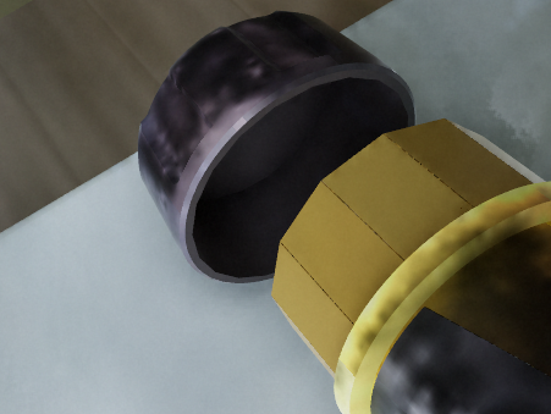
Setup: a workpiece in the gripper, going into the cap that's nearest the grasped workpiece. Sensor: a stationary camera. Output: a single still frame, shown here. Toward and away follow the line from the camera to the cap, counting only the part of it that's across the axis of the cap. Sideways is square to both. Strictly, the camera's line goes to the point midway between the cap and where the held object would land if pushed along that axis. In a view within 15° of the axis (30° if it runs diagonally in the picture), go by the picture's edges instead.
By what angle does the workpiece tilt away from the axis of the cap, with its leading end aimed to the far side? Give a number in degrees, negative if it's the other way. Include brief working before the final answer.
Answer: If it were straight, the workpiece would be seen about 62° from end-on
It's seen about 56° from end-on
Its back end leans 62 - 56 = 6° to the near side, so its leading end points to the far side
Answer: 6
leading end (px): (384, 235)
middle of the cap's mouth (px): (303, 186)
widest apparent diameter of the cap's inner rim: 255 px
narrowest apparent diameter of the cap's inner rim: 141 px
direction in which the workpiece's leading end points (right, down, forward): [-0.43, -0.60, 0.67]
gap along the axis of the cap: 18.5 mm
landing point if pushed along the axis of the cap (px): (324, 171)
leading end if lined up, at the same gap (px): (361, 251)
